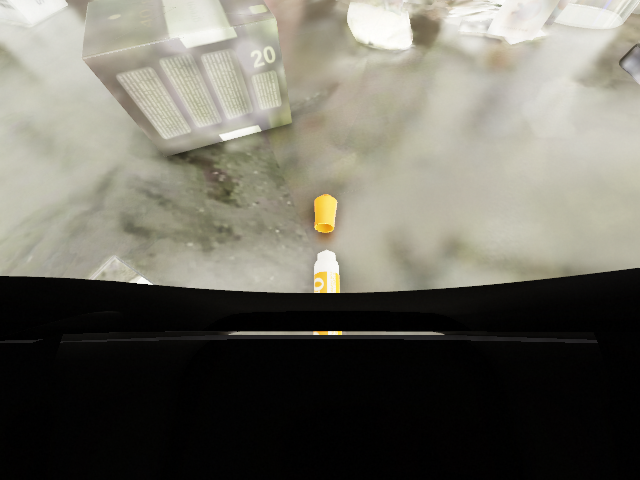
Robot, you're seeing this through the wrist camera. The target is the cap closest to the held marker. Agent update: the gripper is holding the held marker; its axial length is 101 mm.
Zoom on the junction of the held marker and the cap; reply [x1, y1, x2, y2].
[260, 210, 370, 320]
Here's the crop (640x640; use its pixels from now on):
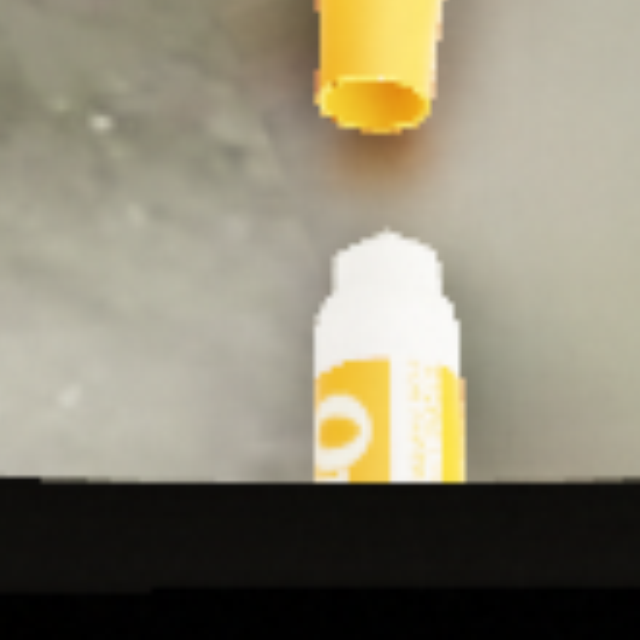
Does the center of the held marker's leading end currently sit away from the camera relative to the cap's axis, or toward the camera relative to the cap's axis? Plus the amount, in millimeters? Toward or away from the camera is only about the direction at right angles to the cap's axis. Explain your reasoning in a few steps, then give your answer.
Leading end at [385, 232], cap at [374, 104]
Gap along the axis ≈ 19.6 mm
Pushed straight in, it lands at [392, 93]
Its miss has a component of 11.3 px toward the camera
Scale that way ≈ 3.72 px/mm
Offset = 11.3 / 3.72 = 3.0 mm
So: toward, 3.0 mm
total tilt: 6 degrees
